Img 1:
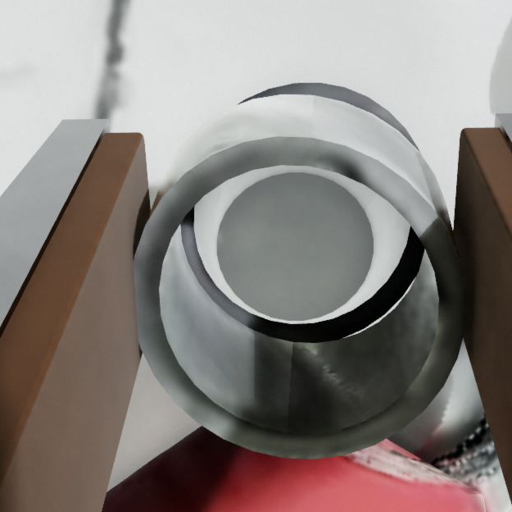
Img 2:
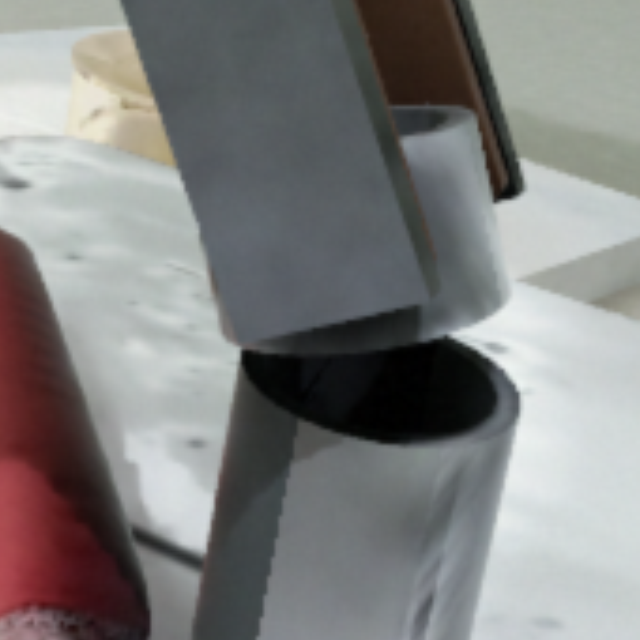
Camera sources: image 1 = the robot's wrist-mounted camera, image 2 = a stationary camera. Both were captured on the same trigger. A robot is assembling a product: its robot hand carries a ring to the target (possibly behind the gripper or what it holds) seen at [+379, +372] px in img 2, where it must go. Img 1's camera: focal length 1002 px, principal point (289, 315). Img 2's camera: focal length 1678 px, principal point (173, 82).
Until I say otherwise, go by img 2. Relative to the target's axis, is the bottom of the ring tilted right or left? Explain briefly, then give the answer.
Bottom at (368, 316)
10 mm back along its center line: (348, 206)
If it were straight, that would be at (385, 211)
The difference has a component of 38.0 px left
At about 11.54 px/mm, that's 38.0 / 11.54 = 3.3 mm
Its top leans asin(3.3 / 10) = 19° that way, so its bottom points right
Answer: Right

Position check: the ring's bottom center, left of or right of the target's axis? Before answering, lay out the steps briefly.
Bottom at (368, 316), target at (379, 372)
Gap along the axis ≈ 4.6 mm
Pushed straight on, it lands at (360, 364)
Its miss has a component of 20.1 px left
Scale that way ≈ 11.38 px/mm
Offset = 20.1 / 11.38 = 1.8 mm
Answer: Left

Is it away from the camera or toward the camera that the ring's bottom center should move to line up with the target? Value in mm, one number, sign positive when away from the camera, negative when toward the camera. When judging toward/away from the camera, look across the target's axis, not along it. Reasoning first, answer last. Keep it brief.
Bottom at (368, 316), target at (379, 372)
Gap along the axis ≈ 4.6 mm
Pushed straight on, it lands at (360, 364)
Its miss has a component of 4.4 px away from the camera
Scale that way ≈ 4.8 px/mm
Offset = 4.4 / 4.8 = 0.9 mm
Answer: -0.9

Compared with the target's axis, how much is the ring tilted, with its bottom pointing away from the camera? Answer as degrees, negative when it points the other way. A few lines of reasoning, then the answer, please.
If it were straight, the ring would be seen about 67° from end-on
It's seen about 76° from end-on
Its top leans 76 - 67 = 9° away from the camera, so its bottom points toward the camera
Answer: -9

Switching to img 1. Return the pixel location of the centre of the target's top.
(304, 215)

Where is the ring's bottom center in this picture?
(302, 231)

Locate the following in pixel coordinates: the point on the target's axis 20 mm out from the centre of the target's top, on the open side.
(322, 192)

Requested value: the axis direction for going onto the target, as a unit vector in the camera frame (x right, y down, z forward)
[-0.05, -0.01, 1.00]

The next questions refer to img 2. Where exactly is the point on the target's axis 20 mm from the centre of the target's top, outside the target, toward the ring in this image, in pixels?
(415, 160)

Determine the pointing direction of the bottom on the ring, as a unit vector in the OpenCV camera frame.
[0.18, 0.98, 0.08]

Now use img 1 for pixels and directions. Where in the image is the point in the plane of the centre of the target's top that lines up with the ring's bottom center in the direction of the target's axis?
(298, 235)

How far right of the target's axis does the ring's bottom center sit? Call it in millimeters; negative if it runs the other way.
-0.5

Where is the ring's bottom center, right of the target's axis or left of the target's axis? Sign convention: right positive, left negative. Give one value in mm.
-0.5
